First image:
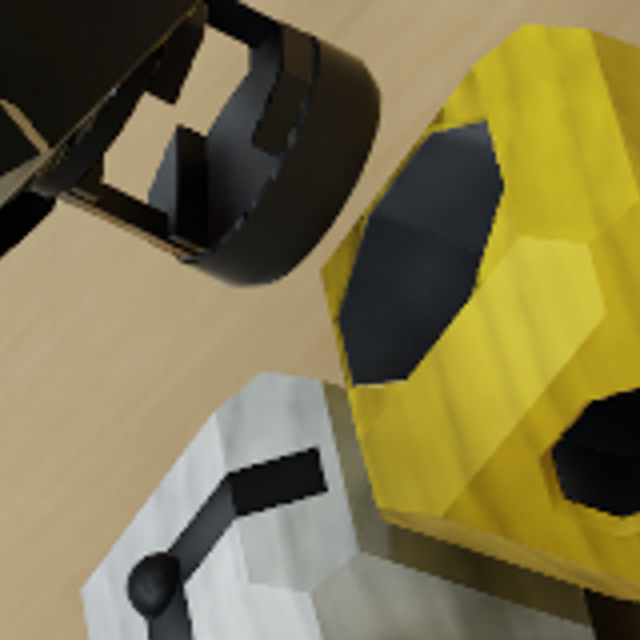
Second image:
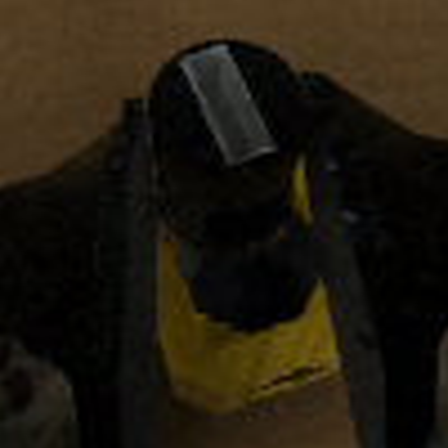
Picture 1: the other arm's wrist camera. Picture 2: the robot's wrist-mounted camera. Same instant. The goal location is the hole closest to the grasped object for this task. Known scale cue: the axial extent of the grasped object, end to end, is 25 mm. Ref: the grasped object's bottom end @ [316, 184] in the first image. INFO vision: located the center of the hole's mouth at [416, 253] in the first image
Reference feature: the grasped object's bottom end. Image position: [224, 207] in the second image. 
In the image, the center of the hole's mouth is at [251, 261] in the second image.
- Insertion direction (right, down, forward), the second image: [0.05, 0.36, 0.93]
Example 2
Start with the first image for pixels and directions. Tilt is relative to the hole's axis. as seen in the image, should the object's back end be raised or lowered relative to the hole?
it should be lowered.
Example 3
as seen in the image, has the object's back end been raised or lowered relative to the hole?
it's been raised.
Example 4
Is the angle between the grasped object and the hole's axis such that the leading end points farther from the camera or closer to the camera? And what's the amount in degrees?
5.9 degrees closer
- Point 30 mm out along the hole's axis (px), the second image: [262, 187]
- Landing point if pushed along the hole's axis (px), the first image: [391, 209]
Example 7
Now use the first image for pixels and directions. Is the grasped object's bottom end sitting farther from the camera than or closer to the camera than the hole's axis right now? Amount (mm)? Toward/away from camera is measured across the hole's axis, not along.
6.1 mm farther
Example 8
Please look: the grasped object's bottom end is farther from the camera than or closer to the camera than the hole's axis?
Farther
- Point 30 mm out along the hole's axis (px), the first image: [17, 115]
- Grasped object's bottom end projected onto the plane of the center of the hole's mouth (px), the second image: [224, 221]
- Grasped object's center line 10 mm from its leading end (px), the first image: [189, 121]
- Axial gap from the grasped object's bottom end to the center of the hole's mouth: 5.7 mm
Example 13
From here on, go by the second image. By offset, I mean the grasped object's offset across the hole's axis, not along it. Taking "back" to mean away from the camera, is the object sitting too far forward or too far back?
too far back
